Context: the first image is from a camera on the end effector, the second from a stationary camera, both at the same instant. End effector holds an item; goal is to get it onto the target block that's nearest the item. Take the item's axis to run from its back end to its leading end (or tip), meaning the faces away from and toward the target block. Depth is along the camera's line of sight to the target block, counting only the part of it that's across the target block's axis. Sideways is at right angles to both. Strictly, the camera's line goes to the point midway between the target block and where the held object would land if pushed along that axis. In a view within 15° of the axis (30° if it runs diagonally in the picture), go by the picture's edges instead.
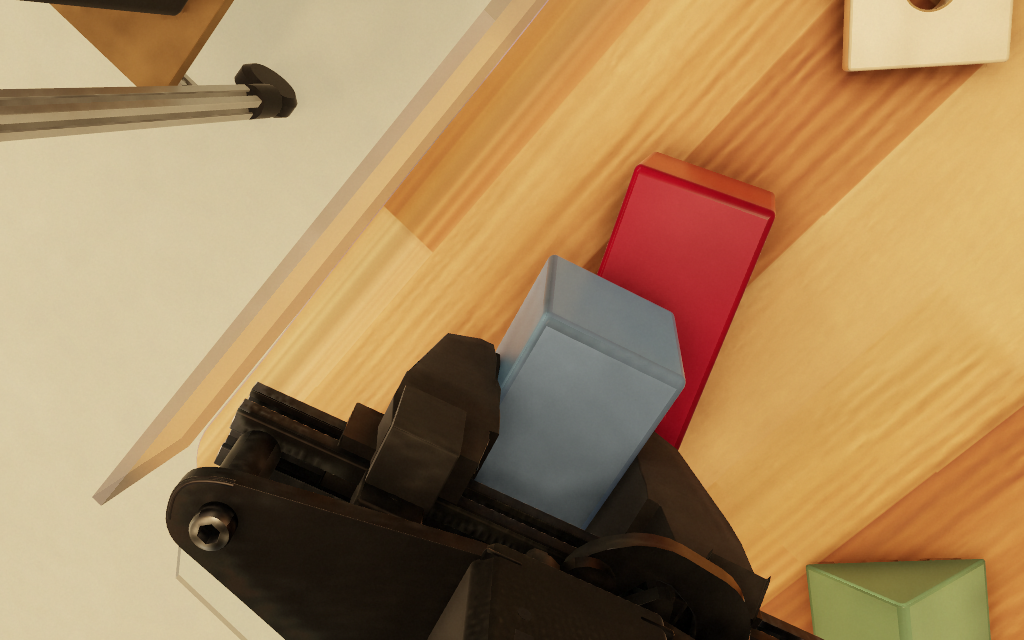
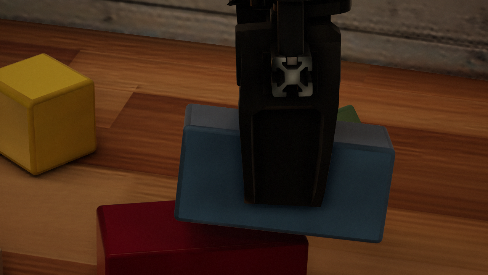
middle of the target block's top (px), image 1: [652, 326]
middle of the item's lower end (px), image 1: [544, 396]
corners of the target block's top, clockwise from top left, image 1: [634, 162], [779, 213], [669, 477], [541, 425]
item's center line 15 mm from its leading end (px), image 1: [539, 437]
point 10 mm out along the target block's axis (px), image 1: [647, 339]
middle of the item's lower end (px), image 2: [276, 218]
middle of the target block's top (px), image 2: [200, 222]
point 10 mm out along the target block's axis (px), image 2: [201, 193]
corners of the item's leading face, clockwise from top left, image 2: [176, 193], [373, 216], [382, 245], [173, 221]
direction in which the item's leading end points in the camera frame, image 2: [-0.12, 0.96, 0.25]
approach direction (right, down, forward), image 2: [-0.02, 0.88, 0.48]
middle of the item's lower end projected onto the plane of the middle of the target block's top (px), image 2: [275, 244]
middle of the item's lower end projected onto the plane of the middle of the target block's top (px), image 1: [553, 383]
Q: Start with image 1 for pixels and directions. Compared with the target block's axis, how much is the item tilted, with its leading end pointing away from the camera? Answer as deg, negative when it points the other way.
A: -6
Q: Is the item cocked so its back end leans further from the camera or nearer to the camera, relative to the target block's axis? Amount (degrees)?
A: further, 6°
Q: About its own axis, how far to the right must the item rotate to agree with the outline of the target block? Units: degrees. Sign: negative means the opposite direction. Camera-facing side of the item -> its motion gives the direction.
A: -11
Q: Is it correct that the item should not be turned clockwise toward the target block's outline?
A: Yes
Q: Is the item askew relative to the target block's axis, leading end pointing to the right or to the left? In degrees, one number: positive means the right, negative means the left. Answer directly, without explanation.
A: -14
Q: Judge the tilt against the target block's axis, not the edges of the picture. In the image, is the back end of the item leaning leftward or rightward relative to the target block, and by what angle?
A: Rightward, 14°
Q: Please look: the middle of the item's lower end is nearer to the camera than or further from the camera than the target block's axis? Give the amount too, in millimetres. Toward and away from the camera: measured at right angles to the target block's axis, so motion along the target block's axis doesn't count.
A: further, 21.9 mm
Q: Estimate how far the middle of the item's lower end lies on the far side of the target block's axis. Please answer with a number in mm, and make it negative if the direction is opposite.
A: 21.9
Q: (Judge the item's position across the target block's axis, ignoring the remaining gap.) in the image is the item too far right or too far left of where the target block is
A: too far left
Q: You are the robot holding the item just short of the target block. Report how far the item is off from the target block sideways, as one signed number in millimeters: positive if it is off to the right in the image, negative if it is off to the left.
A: -12.2 mm
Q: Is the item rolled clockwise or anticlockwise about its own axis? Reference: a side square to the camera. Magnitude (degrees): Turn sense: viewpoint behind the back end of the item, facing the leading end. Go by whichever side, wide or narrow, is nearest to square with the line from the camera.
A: clockwise, 22°
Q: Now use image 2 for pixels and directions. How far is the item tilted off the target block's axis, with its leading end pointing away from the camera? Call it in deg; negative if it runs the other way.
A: -14
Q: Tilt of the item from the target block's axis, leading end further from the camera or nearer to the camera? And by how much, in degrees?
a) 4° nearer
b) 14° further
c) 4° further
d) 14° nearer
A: d
